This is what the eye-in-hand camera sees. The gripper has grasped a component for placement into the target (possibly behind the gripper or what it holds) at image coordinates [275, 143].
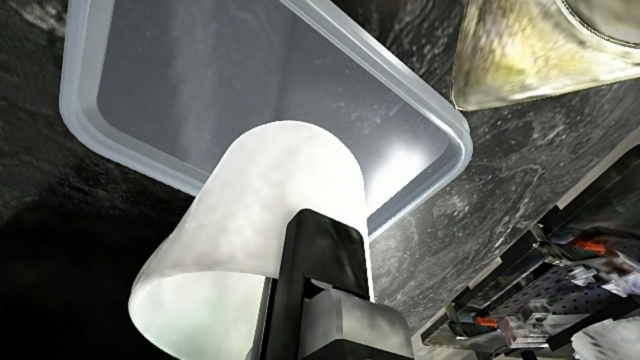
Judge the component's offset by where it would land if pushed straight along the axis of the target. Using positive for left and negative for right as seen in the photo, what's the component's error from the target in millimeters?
-14 mm
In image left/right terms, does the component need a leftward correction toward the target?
Yes
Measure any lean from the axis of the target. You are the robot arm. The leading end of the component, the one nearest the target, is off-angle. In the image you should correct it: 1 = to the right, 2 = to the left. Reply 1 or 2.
2
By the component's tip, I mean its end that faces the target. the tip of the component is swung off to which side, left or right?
right
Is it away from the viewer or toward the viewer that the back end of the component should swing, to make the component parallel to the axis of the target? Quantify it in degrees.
1 degree away
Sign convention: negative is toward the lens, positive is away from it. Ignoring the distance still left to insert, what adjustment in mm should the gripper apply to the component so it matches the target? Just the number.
-9
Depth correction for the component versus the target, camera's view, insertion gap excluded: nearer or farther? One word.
nearer
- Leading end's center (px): (295, 174)
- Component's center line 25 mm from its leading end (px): (288, 204)
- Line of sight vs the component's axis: 38 degrees
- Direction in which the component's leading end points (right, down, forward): [0.07, -0.61, 0.79]
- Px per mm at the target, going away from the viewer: 1.4
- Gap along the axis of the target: 14 mm
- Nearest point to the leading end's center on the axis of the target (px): (272, 156)
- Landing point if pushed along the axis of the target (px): (296, 160)
